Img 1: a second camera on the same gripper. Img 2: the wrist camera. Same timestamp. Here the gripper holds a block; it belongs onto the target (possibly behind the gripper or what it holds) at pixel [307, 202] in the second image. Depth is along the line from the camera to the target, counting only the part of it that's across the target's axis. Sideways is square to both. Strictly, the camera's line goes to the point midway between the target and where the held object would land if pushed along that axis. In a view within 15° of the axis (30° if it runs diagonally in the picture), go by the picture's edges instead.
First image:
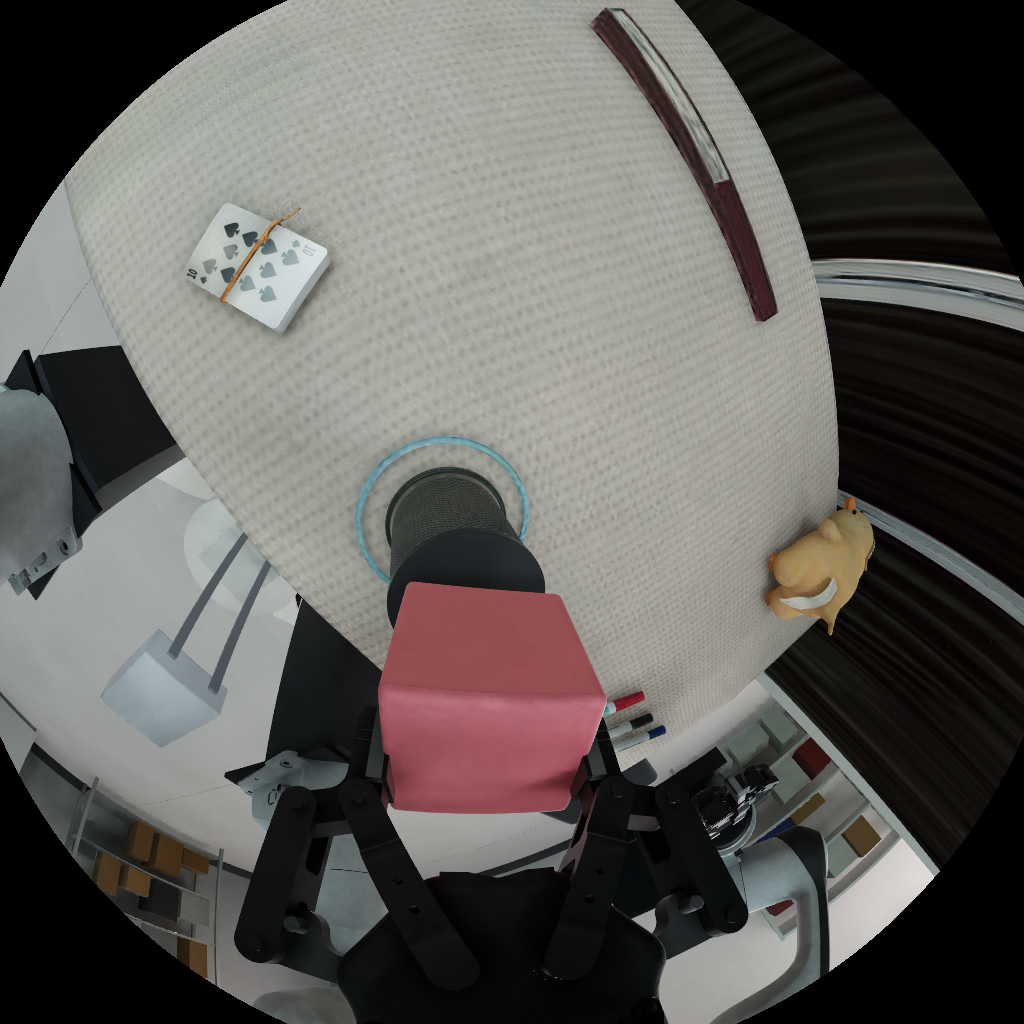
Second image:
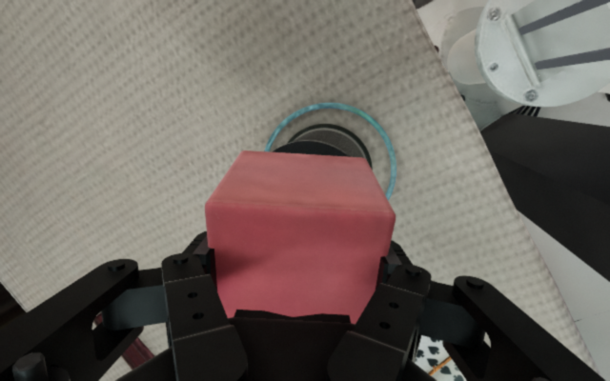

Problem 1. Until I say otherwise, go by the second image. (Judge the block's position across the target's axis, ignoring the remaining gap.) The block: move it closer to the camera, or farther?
Farther

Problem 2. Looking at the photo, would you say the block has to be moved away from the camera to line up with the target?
Yes

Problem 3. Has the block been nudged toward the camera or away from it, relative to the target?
Toward it

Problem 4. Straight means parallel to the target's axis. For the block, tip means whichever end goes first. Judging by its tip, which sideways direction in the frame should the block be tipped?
Right

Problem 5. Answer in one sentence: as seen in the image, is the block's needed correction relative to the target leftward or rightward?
Its needed correction is rightward.
